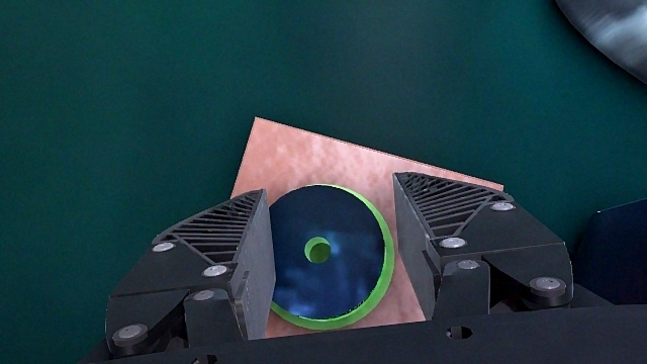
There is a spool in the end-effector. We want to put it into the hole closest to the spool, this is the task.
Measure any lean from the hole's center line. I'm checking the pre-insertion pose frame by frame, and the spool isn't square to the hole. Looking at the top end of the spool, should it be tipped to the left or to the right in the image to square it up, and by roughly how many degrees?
To the right, about 7°
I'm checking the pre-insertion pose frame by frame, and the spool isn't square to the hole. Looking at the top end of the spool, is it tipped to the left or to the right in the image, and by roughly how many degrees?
To the left, about 7°
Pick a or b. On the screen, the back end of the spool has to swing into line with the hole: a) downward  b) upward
a
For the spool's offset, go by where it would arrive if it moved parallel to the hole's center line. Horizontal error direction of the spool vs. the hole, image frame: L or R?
L
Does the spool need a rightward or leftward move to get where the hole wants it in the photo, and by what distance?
Rightward, 0.6 mm
